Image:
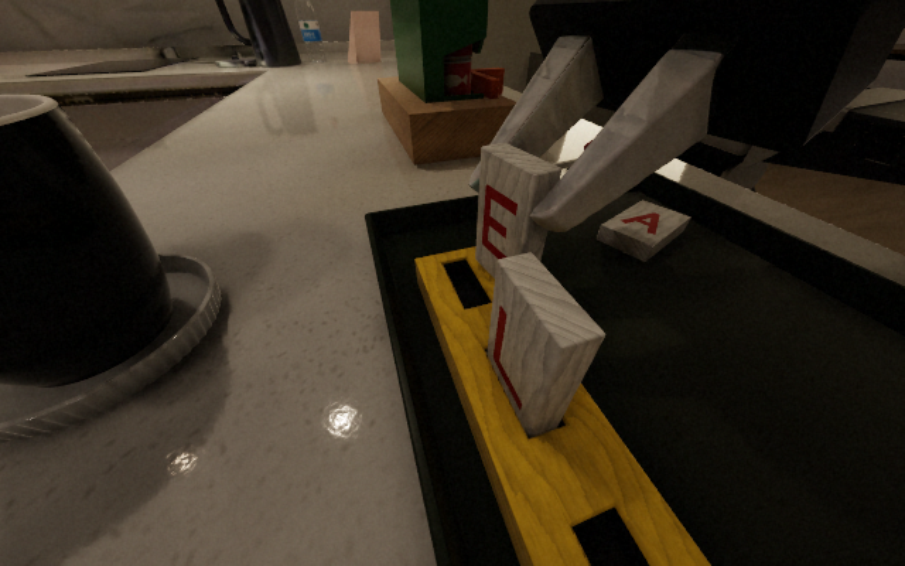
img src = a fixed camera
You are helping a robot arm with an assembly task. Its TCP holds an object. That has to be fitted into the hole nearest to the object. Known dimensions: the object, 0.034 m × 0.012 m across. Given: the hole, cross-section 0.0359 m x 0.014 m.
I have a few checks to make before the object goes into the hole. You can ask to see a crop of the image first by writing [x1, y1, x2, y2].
[350, 110, 580, 340]
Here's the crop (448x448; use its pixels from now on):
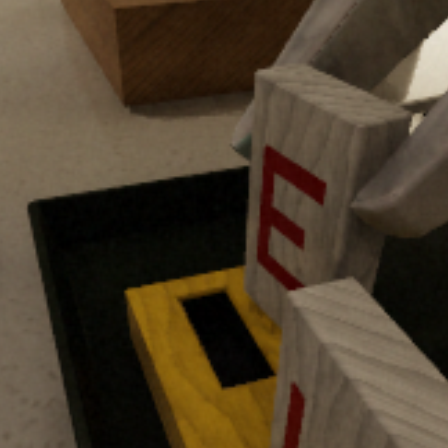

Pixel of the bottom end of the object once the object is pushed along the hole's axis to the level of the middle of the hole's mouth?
(296, 329)

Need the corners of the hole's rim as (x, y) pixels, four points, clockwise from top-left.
(177, 296), (226, 286), (280, 374), (222, 388)

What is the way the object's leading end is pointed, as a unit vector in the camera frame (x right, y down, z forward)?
[0.01, 0.75, 0.66]

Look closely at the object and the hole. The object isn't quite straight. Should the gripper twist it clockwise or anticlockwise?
clockwise

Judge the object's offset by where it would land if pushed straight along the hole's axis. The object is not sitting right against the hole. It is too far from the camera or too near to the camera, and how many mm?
Too far from the camera, by 3 mm.

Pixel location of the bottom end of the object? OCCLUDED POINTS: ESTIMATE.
(297, 320)

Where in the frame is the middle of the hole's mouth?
(224, 332)

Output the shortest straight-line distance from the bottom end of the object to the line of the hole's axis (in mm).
18 mm

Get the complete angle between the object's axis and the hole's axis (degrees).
1°
